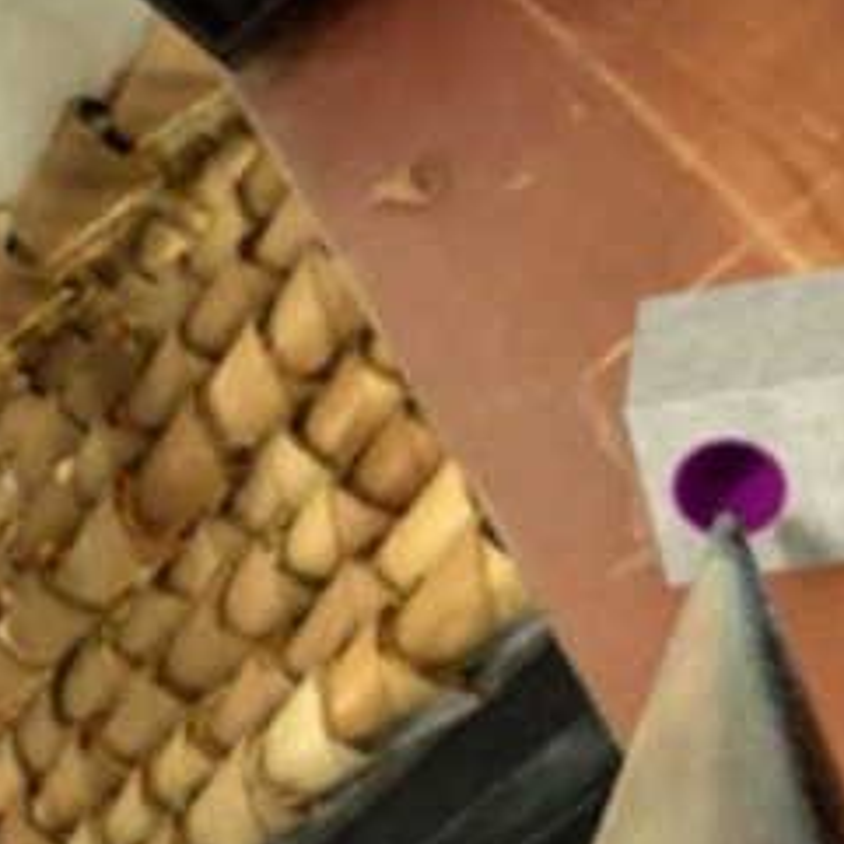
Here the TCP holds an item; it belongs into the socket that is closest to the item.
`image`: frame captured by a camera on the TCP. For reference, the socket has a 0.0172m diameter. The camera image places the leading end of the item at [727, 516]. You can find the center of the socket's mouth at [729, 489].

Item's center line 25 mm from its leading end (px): [730, 618]
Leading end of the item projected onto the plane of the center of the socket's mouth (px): [727, 476]
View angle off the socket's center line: 29°
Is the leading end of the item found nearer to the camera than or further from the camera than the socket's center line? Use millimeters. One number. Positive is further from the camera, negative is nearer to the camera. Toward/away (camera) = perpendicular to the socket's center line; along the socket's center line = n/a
-3
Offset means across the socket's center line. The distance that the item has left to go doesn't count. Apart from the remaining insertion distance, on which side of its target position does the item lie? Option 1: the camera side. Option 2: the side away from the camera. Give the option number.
1
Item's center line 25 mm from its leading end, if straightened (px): [728, 606]
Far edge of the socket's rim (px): [730, 533]
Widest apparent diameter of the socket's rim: 103 px
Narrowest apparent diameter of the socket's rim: 89 px
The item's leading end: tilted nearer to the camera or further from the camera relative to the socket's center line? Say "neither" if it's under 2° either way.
Nearer
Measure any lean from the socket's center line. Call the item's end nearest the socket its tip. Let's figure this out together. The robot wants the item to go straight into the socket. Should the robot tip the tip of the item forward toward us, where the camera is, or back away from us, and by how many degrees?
Back away from us, 5 degrees.
